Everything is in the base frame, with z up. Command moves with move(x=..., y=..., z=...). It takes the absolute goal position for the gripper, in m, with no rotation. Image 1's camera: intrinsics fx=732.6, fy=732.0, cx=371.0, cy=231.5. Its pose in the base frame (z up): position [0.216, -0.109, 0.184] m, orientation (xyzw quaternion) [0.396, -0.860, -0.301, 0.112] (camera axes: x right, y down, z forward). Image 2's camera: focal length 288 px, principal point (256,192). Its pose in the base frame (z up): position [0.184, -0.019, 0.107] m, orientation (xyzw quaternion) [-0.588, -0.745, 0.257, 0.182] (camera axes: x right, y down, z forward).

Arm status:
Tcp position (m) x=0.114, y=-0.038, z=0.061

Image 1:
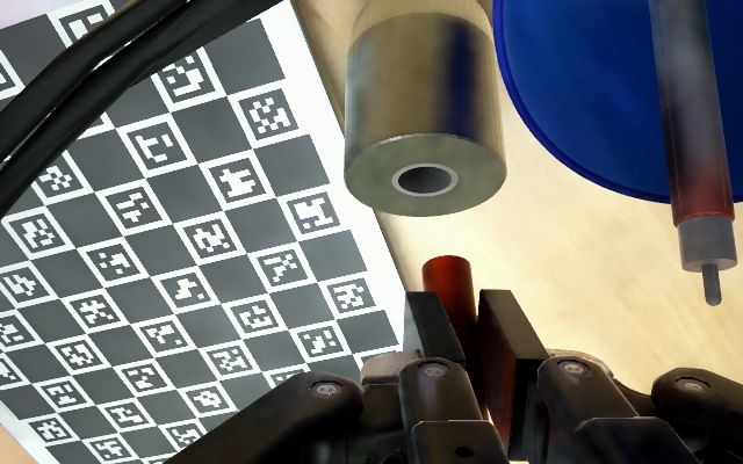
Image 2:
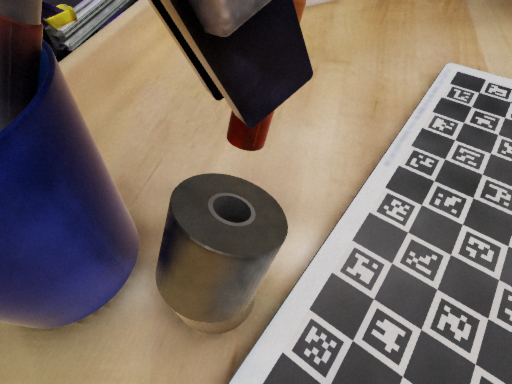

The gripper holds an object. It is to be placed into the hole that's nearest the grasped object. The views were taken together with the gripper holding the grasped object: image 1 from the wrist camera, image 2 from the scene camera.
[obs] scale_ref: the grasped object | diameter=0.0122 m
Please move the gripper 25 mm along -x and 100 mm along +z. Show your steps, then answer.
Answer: Now at x=0.114, y=-0.038, z=0.061
Move by x=-0.025, y=0.000, z=0.100
x: 0.114 - 0.025 = 0.089
y: -0.038 + 0.000 = -0.038
z: 0.061 + 0.100 = 0.161
So: move(x=0.089, y=-0.038, z=0.161)

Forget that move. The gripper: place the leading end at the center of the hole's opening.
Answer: move(x=0.126, y=-0.041, z=0.039)
